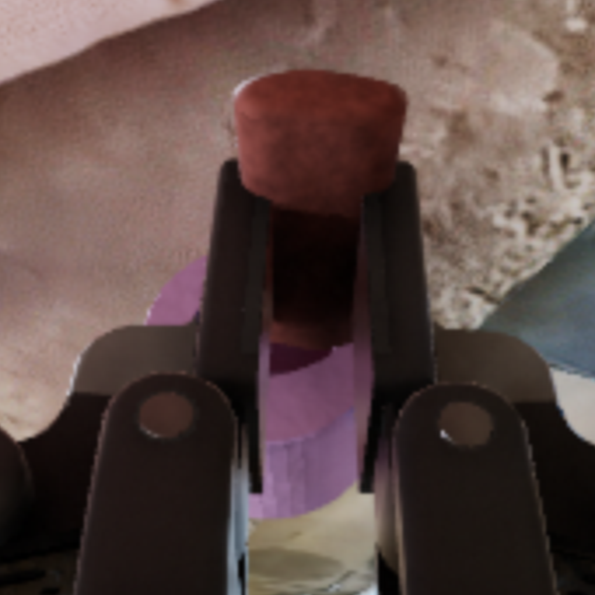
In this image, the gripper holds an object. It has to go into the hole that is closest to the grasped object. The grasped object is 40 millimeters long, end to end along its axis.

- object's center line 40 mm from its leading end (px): (321, 91)
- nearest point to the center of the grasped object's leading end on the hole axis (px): (259, 299)
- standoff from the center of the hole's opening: 9 mm
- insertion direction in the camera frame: [-0.10, 0.69, 0.72]
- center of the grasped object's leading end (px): (311, 321)
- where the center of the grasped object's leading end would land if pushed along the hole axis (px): (312, 354)
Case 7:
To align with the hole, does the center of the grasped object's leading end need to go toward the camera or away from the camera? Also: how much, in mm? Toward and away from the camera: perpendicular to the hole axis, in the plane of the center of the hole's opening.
away, 4 mm
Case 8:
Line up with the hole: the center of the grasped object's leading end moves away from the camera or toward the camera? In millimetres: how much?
away, 4 mm
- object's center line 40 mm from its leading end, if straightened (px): (311, 110)
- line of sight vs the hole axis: 34°
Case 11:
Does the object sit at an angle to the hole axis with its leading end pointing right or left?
left
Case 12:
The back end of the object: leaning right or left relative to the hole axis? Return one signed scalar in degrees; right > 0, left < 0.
2
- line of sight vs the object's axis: 40°
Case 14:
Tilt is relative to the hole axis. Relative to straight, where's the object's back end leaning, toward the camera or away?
It's leaning away from the camera.
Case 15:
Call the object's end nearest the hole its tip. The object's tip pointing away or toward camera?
toward
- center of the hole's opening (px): (262, 333)
